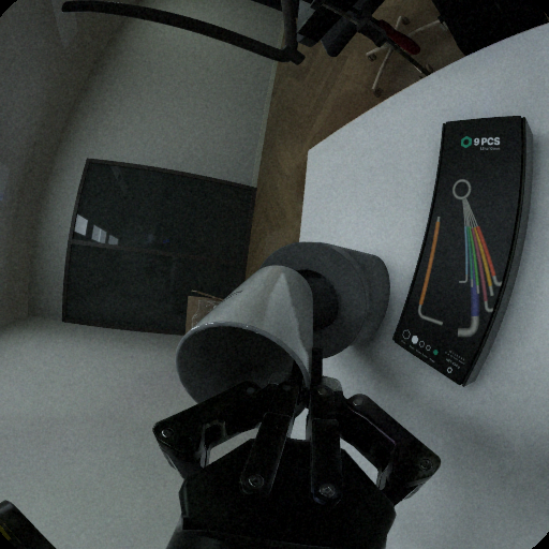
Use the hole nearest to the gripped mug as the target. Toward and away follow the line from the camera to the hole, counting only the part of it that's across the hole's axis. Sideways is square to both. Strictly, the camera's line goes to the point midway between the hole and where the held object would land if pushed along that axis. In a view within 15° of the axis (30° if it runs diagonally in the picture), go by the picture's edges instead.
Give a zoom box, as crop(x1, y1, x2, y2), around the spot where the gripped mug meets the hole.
crop(170, 110, 450, 390)
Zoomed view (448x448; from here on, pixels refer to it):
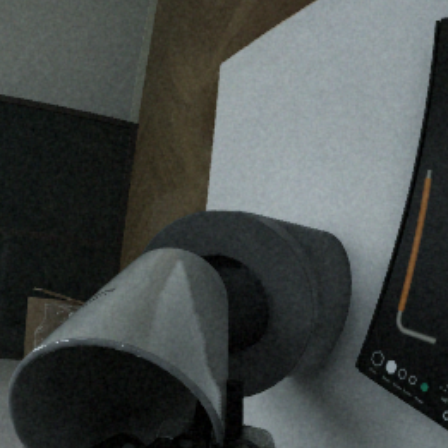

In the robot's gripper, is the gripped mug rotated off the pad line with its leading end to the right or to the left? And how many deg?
right, 1°

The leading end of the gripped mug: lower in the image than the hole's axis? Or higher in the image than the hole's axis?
higher

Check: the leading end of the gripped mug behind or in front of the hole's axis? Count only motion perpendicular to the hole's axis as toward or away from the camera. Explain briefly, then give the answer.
Leading end at [172, 301], hole at [215, 309]
Gap along the axis ≈ 24.7 mm
Pushed straight in, it lands at [186, 294]
Its miss has a component of 17.2 px away from the viewer
Scale that way ≈ 1.37 px/mm
Offset = 17.2 / 1.37 = 12.6 mm
So: behind

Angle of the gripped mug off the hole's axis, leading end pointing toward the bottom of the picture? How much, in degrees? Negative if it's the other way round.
-17

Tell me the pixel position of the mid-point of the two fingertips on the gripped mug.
[220, 396]

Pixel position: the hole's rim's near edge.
[261, 283]

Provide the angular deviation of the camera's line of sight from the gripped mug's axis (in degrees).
26°

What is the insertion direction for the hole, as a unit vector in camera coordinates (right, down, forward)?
[0.42, -0.11, 0.90]

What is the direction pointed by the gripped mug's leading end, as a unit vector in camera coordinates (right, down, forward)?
[0.19, -0.32, 0.93]
